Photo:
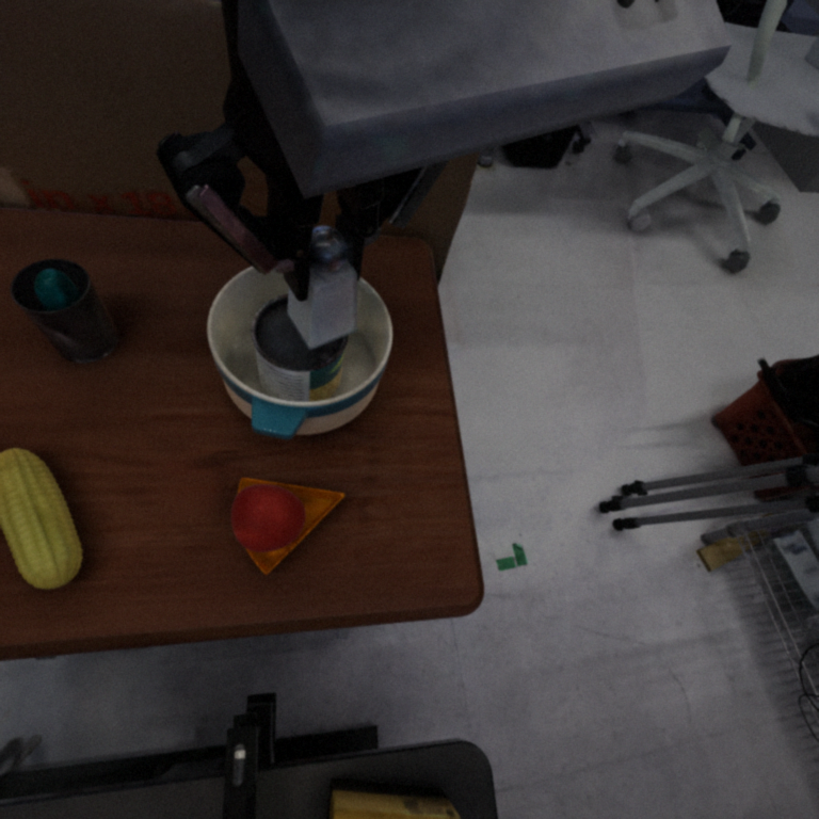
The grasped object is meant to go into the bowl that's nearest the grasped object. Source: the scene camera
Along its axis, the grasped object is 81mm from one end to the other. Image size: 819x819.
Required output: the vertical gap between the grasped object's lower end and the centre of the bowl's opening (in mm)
6.9 mm

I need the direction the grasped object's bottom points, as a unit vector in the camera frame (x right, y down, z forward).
[-0.17, 0.45, 0.87]

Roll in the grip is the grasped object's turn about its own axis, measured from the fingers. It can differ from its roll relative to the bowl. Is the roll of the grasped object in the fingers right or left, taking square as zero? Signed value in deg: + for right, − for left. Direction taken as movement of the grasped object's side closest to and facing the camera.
0

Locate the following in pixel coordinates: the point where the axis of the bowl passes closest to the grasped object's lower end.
(303,318)

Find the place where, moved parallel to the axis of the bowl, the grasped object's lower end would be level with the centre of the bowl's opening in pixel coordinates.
(322,329)

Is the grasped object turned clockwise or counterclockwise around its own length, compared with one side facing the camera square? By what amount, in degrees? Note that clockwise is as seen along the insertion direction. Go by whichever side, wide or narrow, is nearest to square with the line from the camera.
counterclockwise, 29°

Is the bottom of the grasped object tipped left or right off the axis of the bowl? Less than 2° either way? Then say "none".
none

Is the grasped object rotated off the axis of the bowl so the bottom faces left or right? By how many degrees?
right, 1°

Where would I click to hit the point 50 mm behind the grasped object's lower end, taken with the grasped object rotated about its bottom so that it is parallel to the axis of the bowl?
(325,272)

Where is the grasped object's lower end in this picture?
(322,323)

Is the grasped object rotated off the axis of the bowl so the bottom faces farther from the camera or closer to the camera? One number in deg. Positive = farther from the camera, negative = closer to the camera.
0

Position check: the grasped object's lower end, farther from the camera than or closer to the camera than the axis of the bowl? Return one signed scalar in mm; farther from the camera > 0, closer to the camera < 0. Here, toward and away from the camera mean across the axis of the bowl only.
-2.9

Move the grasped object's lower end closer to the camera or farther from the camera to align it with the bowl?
farther

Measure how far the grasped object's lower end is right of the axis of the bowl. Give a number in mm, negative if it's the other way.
12.7

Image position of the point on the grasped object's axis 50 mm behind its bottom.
(324,271)

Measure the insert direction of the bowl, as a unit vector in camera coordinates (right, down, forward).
[-0.19, 0.45, 0.87]

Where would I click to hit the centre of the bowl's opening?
(303,324)

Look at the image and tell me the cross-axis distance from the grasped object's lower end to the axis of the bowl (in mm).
13.0 mm
